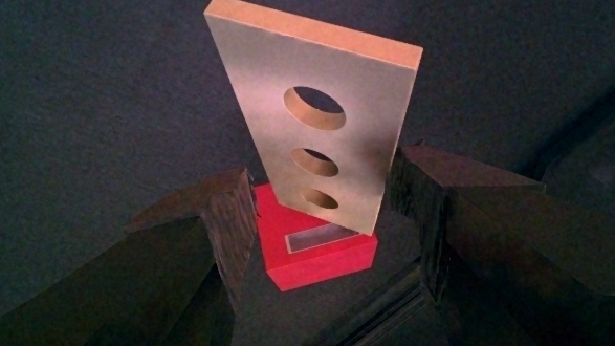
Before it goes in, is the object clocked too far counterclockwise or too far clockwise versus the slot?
clockwise
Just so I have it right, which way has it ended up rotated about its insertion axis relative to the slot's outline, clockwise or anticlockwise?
Clockwise
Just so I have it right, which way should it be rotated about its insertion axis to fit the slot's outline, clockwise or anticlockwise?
Anticlockwise
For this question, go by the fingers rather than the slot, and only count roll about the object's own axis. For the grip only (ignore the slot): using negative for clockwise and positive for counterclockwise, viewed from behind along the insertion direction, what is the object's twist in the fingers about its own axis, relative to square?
-25°
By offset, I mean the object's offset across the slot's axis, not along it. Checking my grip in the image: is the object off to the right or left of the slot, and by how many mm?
Right, 1.8 mm
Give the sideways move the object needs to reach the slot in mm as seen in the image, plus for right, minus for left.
-1.8 mm
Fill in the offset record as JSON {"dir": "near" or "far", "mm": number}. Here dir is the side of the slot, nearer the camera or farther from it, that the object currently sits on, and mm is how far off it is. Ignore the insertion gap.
{"dir": "near", "mm": 18.4}
